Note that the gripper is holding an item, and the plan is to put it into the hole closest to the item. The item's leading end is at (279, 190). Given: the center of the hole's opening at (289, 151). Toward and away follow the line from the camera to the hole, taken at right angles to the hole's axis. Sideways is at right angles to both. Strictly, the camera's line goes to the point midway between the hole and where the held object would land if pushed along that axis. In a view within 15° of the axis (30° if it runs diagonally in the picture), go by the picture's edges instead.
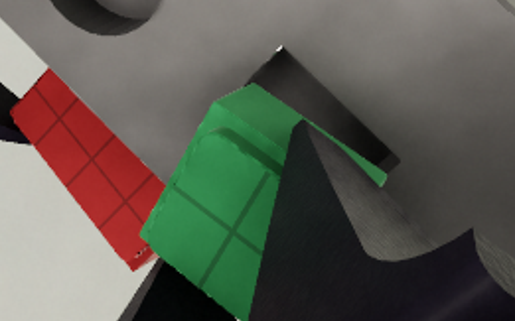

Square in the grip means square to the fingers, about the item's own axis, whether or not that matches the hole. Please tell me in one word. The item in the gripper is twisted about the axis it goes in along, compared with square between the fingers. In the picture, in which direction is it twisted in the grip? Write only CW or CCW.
CCW
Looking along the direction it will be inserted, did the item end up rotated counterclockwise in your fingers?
Yes
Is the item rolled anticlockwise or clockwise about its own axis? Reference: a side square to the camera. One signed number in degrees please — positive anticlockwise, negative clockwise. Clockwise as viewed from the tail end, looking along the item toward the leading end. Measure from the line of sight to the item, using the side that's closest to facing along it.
15.0
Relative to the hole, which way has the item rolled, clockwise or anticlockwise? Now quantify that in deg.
anticlockwise, 13.7°
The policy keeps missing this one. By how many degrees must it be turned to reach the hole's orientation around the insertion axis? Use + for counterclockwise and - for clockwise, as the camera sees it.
-13.7°
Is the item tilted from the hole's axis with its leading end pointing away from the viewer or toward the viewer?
away
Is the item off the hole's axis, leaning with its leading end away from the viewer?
yes
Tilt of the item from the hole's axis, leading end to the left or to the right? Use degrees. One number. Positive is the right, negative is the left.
5.9
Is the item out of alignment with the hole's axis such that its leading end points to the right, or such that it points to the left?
right
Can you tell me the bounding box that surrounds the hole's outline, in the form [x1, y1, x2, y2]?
[188, 44, 402, 250]
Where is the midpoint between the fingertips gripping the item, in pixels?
(257, 188)
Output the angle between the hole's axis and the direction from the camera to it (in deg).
31.3°
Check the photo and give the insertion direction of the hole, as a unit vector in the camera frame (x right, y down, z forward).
[0.40, -0.27, 0.88]
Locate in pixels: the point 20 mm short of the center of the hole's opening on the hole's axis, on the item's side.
(257, 194)
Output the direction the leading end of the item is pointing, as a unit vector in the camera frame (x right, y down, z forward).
[0.41, -0.09, 0.91]
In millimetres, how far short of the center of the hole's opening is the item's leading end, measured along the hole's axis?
14 mm
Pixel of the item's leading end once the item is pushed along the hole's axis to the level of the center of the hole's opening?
(300, 160)
